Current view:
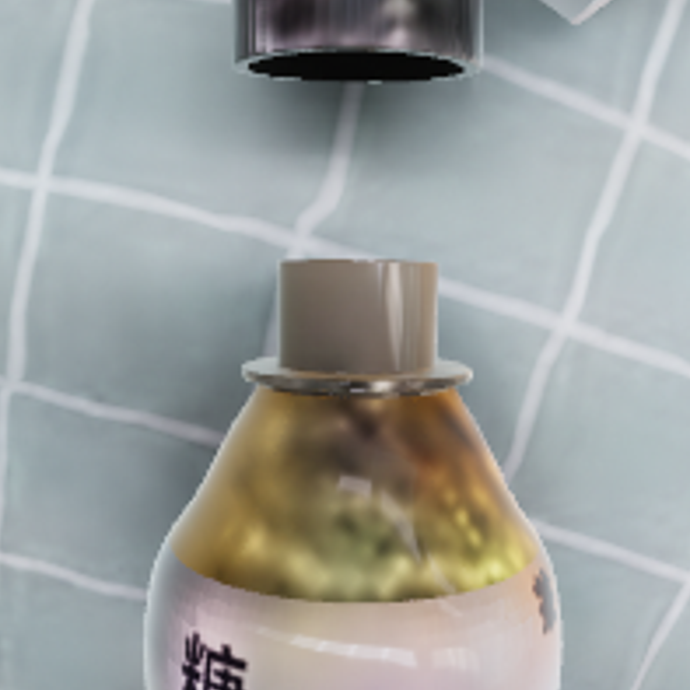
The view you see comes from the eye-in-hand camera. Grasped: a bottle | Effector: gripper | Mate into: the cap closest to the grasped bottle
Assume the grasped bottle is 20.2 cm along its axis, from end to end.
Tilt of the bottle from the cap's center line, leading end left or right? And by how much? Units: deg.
0°
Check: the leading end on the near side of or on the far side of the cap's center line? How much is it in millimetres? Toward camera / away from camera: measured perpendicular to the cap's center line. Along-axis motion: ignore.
Hard to tell from this view: probably between 0.0 mm and 14.0 mm to the far side. A closer look or another angle would help.
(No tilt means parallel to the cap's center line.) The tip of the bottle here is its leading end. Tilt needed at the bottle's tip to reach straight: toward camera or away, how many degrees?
Toward, 6°
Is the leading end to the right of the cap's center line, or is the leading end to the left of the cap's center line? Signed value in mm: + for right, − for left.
0.4
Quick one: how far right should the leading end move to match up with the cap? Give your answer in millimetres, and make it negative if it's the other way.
-0.4
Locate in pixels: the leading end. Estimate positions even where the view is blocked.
x=357, y=260
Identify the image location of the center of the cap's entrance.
x=356, y=66
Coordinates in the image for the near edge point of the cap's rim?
x=356, y=49
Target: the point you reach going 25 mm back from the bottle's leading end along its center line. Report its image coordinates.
x=356, y=435
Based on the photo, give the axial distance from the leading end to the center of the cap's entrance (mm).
26.6
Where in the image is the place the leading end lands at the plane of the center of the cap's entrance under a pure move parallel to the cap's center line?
x=359, y=70
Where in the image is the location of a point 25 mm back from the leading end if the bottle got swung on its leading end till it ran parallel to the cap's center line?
x=356, y=431
